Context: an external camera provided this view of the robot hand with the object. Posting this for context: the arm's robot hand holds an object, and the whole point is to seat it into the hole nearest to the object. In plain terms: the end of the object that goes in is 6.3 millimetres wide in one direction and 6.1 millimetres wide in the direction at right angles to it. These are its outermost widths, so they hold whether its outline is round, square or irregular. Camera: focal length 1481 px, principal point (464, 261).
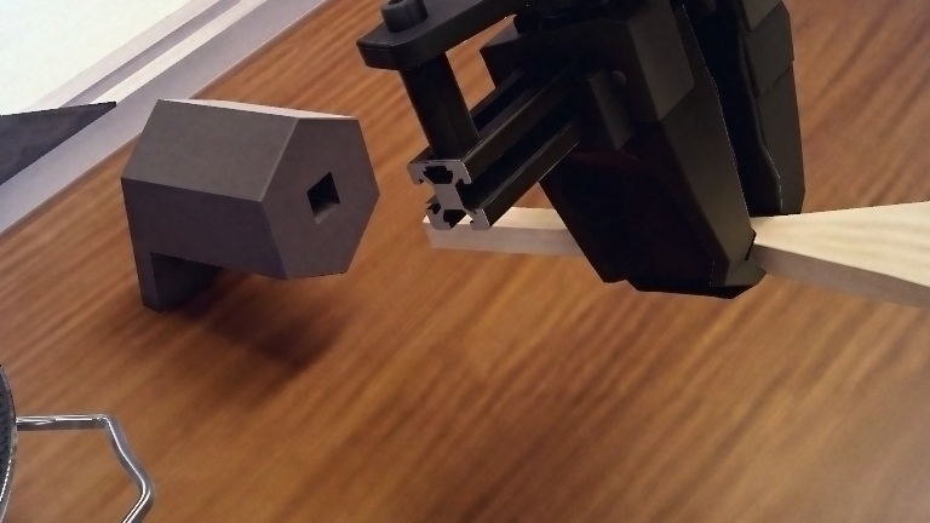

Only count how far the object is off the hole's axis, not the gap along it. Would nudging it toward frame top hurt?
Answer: No

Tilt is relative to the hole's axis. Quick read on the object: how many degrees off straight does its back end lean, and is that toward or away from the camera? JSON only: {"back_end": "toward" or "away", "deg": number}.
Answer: {"back_end": "toward", "deg": 5}

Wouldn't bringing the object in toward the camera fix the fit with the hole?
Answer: Yes

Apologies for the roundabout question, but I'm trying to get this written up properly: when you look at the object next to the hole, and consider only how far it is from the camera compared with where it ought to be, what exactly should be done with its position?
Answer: Move it closer to the camera

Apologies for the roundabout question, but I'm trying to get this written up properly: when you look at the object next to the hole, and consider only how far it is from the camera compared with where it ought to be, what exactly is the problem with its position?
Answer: It's too far from the camera

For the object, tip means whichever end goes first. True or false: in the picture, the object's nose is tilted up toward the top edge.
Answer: False

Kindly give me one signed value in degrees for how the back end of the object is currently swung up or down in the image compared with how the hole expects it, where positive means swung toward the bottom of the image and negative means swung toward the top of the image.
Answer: -6°

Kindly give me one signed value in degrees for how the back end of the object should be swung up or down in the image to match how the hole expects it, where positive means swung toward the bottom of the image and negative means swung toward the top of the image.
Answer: +6°
